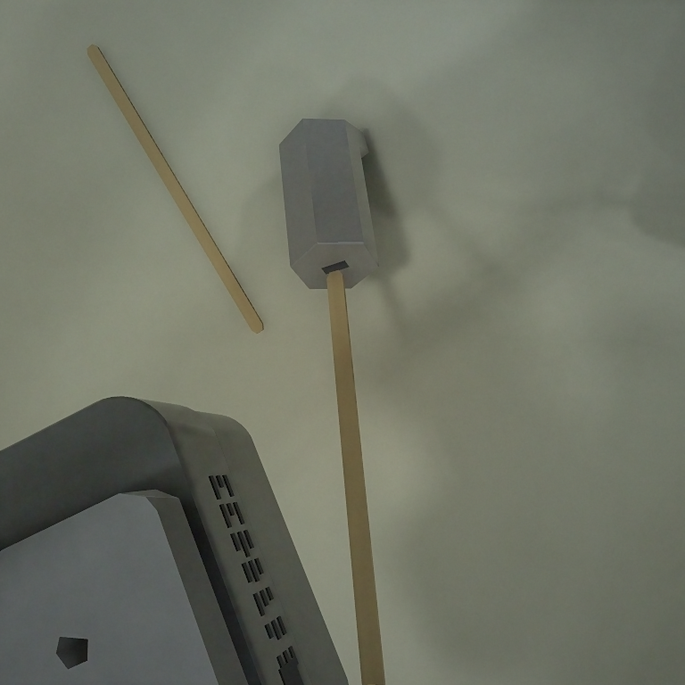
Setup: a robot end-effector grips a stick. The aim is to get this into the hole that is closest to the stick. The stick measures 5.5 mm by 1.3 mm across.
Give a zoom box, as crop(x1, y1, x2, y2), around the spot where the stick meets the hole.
crop(270, 230, 400, 360)
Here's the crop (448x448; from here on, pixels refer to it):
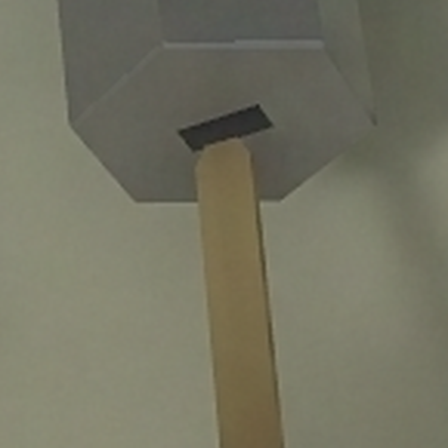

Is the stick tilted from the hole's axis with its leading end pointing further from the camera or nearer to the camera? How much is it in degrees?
Further, 2.5°

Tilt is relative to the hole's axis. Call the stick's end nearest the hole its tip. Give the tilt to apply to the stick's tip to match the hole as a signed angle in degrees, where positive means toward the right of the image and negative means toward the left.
-1.6°

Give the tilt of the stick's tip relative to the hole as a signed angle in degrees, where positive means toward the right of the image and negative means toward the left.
+1.6°

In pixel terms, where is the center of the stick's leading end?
(223,145)

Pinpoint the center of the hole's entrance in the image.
(225,128)

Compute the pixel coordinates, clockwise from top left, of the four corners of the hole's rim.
(176,131), (258,104), (274,126), (193,152)

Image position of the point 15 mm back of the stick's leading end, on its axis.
(235,276)

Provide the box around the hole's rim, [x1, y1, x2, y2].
[176, 104, 274, 152]

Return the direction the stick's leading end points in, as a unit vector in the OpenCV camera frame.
[-0.08, -0.85, 0.52]

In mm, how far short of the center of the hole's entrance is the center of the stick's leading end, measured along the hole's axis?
1.6 mm

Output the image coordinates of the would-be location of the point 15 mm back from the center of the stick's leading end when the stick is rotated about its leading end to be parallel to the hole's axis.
(240,280)

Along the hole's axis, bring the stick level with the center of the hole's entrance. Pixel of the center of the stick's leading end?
(221,131)
